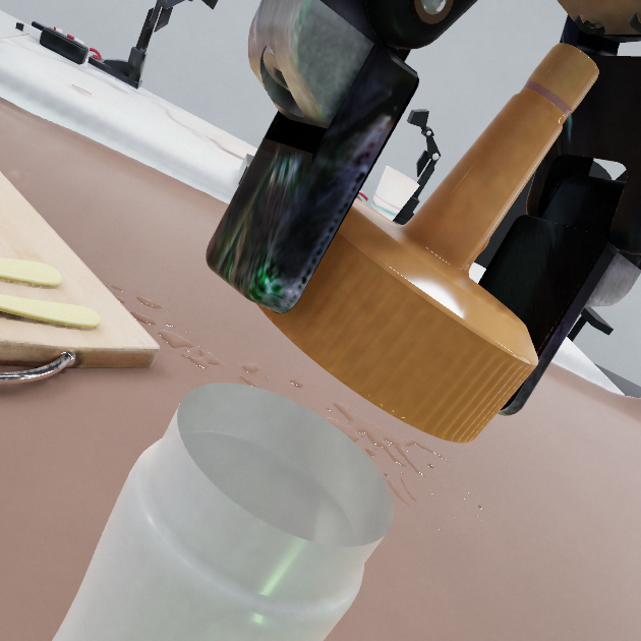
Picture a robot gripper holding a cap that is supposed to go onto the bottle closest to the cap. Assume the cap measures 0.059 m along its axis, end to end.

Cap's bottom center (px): (361, 349)
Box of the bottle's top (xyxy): [142, 426, 365, 605]
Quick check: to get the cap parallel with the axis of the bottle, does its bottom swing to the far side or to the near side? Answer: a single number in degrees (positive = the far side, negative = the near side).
5.3
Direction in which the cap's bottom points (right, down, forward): [-0.55, 0.76, 0.33]
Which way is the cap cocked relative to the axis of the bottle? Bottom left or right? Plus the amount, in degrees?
Left, 4.9 degrees
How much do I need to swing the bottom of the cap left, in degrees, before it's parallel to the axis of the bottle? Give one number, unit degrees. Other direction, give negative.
-4.9
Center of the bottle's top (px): (259, 505)
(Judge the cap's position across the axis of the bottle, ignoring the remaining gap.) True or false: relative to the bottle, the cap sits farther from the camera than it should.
True
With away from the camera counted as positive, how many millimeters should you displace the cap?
-6 mm
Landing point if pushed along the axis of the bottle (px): (271, 493)
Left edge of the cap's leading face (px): (247, 266)
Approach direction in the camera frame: [-0.46, 0.78, 0.42]
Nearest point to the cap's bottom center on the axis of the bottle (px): (351, 355)
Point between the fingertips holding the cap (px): (371, 371)
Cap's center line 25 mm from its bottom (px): (444, 237)
